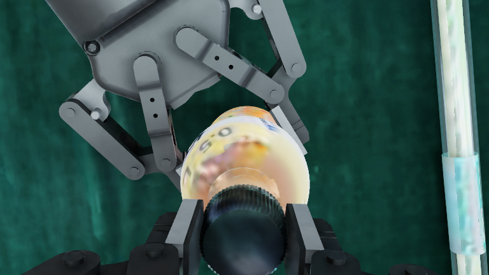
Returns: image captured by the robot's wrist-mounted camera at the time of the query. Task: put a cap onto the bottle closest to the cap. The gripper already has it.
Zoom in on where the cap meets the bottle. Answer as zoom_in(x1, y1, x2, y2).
zoom_in(170, 135, 310, 275)
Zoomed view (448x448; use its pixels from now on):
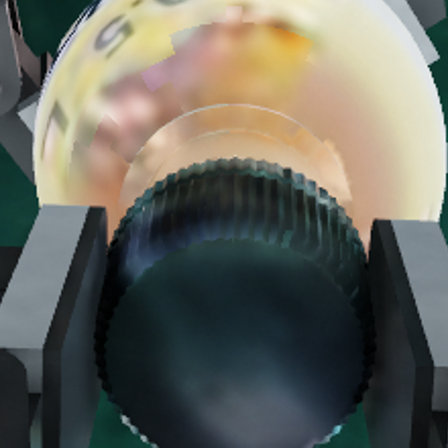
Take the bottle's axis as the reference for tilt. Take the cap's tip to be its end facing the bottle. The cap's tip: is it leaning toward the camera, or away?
toward
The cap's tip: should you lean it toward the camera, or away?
away
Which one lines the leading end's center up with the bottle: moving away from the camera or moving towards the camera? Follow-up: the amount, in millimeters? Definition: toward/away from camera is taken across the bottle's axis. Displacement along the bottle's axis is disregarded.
Towards, 0.3 mm
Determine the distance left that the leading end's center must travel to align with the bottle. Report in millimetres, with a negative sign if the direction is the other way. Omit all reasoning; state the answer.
0.3
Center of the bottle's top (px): [234, 258]
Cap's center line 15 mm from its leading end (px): [234, 347]
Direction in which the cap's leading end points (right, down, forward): [0.01, -0.28, 0.96]
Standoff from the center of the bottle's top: 7.4 mm
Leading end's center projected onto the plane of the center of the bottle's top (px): [237, 260]
